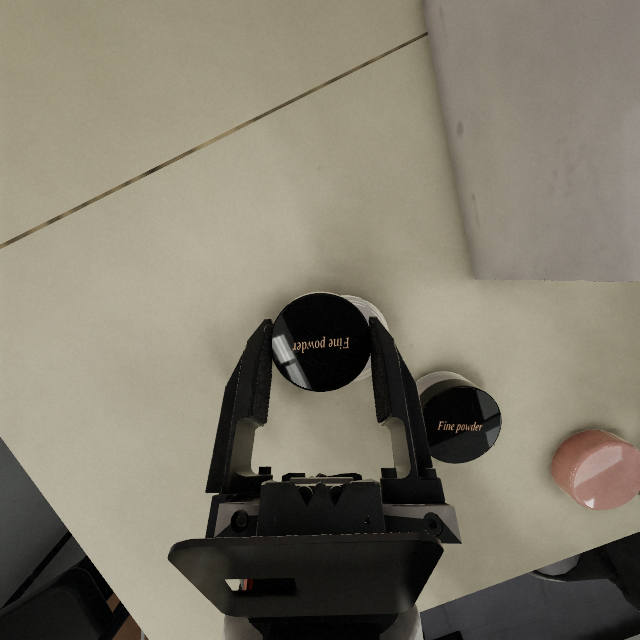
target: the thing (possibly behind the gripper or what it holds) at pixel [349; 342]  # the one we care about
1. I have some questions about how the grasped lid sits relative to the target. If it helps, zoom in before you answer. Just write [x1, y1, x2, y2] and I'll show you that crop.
[120, 180, 380, 440]
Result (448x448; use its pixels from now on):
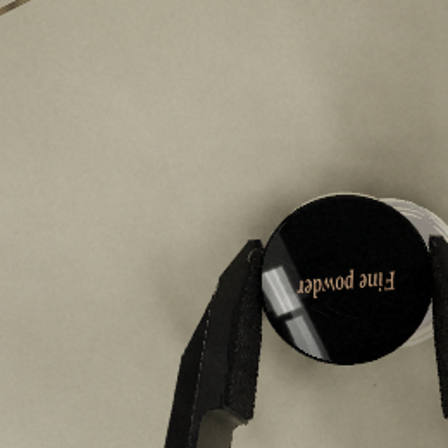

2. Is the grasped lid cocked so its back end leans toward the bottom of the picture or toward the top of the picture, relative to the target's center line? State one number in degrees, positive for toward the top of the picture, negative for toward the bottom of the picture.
0.3

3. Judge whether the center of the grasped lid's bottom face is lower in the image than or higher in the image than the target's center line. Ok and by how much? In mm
higher, 4 mm

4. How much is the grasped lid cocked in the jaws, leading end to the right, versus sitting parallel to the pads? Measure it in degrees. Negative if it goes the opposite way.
-1.2

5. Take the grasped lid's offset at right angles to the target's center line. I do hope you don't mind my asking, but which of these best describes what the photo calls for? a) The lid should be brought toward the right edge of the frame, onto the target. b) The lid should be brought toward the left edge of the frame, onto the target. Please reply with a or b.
a

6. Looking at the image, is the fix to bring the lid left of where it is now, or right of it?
The fix is to bring it right.
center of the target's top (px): [394, 280]
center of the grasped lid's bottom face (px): [345, 274]
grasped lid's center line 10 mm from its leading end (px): [345, 282]
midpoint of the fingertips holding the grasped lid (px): [345, 241]
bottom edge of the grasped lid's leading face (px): [345, 350]
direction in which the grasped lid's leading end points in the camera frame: [-0.01, -0.16, 0.99]
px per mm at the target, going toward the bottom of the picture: 2.9
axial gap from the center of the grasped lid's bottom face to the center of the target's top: 6 mm
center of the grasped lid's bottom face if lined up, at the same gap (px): [397, 285]
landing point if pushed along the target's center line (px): [345, 269]
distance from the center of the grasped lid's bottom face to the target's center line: 17 mm
